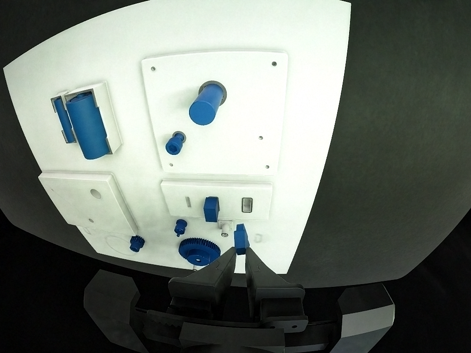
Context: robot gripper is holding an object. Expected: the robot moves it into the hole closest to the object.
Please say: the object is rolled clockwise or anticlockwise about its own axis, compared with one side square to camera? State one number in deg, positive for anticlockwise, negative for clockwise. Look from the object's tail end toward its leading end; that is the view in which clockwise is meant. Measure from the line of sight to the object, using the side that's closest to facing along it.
16
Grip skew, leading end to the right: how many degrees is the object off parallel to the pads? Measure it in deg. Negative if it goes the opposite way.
-1
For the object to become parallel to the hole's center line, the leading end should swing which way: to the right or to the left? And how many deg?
0°
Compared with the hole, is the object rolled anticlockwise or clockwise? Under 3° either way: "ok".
anticlockwise
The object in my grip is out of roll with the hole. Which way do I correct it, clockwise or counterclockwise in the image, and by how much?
Clockwise, by 15°.
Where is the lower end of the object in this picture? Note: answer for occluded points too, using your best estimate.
[242, 230]
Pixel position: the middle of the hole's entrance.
[247, 205]
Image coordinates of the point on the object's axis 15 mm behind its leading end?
[241, 242]
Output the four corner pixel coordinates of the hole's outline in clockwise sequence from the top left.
[243, 198], [250, 198], [250, 211], [243, 211]
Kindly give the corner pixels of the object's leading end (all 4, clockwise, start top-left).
[236, 224], [243, 223], [248, 236], [241, 237]
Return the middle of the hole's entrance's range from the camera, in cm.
22.6 cm
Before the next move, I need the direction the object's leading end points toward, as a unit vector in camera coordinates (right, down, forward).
[0.06, -0.51, 0.86]
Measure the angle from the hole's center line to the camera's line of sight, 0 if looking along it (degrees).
46°
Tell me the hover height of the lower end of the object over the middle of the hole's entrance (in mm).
33.6 mm
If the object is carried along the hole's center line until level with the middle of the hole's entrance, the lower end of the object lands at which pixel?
[243, 205]
